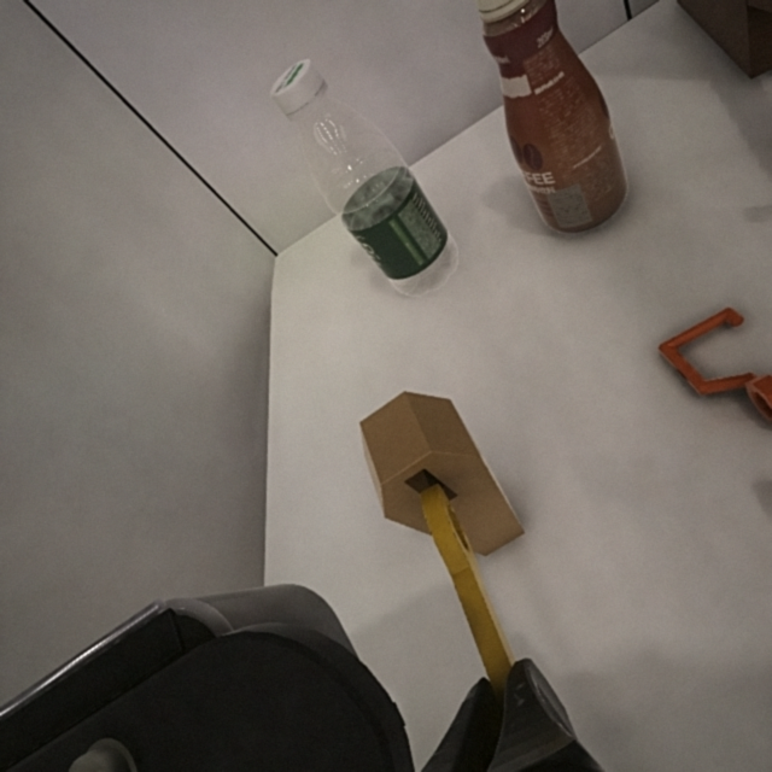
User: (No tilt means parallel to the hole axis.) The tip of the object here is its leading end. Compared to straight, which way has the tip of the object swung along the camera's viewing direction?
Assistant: Away from the camera
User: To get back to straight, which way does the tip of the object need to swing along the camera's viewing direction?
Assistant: Toward the camera
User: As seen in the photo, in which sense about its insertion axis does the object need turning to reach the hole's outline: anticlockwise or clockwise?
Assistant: anticlockwise
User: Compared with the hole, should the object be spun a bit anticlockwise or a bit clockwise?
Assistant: anticlockwise
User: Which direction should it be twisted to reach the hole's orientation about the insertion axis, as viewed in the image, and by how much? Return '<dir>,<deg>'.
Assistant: counterclockwise,9
